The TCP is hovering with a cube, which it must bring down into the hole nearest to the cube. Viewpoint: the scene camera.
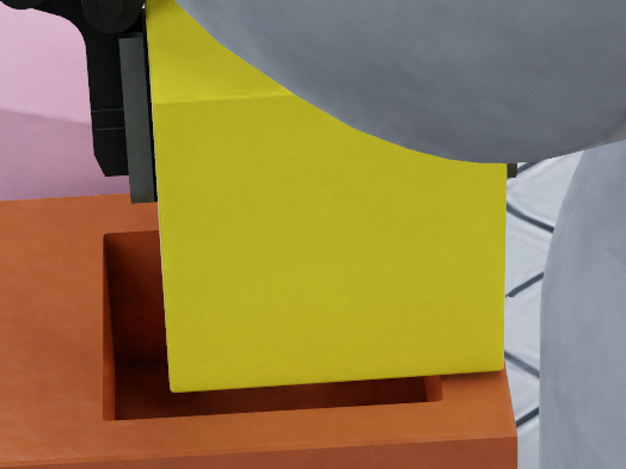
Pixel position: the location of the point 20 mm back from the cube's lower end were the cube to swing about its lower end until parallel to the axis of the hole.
x=321, y=215

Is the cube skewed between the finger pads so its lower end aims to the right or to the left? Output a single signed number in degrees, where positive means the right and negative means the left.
0

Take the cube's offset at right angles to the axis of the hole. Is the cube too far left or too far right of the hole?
right

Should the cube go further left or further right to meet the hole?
left

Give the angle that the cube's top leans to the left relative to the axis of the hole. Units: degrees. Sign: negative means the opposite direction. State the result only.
0

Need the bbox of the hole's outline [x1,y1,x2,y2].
[102, 214, 444, 421]

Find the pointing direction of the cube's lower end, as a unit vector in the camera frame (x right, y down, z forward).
[0.05, 0.81, 0.59]

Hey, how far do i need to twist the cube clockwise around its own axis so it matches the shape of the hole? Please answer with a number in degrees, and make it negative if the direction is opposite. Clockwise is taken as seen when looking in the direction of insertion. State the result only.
1

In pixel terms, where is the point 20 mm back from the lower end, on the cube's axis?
x=322, y=214

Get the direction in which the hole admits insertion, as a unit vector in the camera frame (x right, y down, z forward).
[0.06, 0.80, 0.59]

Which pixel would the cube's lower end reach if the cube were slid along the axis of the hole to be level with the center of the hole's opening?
x=324, y=294

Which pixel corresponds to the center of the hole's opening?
x=266, y=313

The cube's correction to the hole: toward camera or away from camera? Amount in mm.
Toward camera, 6.2 mm.

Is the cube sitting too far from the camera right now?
Yes

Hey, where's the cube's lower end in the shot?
x=324, y=291

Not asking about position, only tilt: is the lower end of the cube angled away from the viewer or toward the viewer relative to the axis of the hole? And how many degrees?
1 degree toward

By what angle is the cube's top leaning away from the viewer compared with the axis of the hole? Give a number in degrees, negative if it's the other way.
1
